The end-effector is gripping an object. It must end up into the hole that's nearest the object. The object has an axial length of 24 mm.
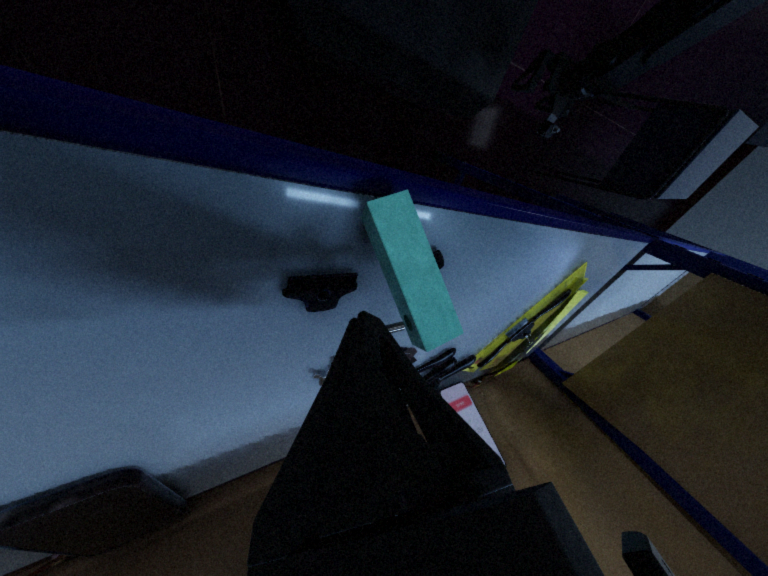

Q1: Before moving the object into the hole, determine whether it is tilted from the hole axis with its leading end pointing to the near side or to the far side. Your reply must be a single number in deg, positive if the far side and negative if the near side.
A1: -1
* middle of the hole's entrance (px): (407, 322)
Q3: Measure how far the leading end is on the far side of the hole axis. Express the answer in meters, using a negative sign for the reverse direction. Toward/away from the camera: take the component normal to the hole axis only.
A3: -0.0020
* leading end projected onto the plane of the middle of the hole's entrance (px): (409, 323)
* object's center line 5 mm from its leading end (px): (395, 327)
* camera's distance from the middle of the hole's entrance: 12.9 cm
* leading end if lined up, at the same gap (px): (402, 325)
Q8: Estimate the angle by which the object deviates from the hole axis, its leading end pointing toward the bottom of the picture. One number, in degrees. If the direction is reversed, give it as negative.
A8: 12
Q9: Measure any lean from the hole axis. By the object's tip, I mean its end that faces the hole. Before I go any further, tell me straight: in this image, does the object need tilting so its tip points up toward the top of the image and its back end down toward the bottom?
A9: Yes
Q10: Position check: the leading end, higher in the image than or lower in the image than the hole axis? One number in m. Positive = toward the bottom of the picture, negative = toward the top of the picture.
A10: 0.0004
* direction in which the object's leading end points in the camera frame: [0.96, -0.19, 0.19]
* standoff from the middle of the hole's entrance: 0.0033 m
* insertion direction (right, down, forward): [0.90, -0.37, 0.24]
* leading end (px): (404, 325)
